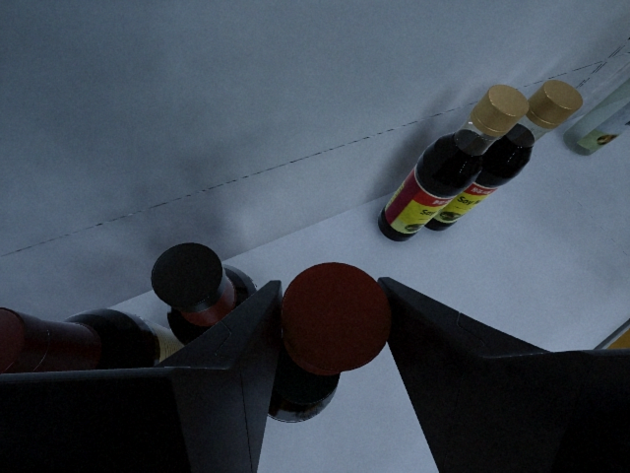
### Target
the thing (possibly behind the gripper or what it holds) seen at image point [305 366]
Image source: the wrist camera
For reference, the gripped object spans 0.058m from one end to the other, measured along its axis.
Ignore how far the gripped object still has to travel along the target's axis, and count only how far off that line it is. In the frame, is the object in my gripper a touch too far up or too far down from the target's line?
up
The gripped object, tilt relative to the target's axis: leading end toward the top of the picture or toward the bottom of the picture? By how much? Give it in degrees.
up, 2 deg
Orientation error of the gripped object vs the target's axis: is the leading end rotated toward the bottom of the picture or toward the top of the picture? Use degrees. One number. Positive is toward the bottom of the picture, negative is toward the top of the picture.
-2
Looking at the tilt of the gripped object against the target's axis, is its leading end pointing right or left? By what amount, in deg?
right, 6 deg
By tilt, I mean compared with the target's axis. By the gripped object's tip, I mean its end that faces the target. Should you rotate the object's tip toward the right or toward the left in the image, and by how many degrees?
Toward the left, 6°
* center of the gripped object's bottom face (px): (324, 331)
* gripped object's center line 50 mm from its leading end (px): (336, 317)
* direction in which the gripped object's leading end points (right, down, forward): [-0.04, 0.38, 0.92]
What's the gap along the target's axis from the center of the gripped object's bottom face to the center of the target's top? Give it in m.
Unclear from nearly end-on: probably 0.0000 to 0.0080 m. A side view would settle it.
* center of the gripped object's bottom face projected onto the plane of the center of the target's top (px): (322, 333)
